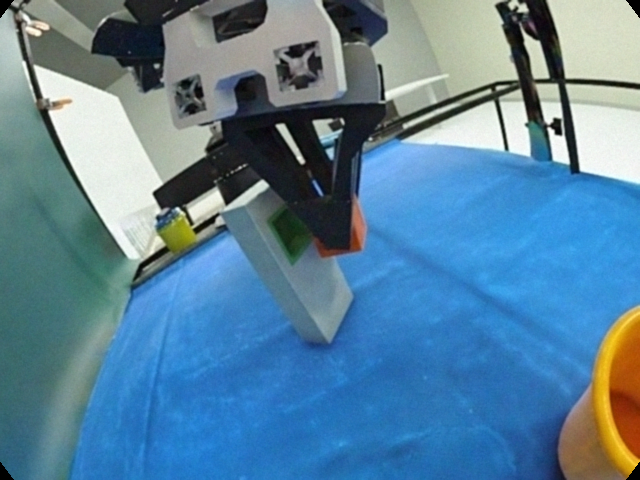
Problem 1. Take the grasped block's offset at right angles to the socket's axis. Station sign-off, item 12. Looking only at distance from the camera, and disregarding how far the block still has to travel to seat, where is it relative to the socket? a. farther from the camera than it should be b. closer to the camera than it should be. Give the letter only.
a
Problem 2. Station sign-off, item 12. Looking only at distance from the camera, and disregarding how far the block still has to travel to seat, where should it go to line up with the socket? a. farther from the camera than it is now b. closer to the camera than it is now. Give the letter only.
b
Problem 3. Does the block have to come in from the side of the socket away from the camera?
Yes
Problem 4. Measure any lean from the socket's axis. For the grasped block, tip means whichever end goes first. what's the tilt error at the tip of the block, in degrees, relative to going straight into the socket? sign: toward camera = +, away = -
+13°
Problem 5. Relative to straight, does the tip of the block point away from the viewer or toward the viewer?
toward
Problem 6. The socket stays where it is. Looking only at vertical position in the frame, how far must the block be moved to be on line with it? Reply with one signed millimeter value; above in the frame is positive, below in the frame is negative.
+2 mm
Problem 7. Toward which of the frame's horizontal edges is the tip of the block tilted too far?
Toward the bottom edge
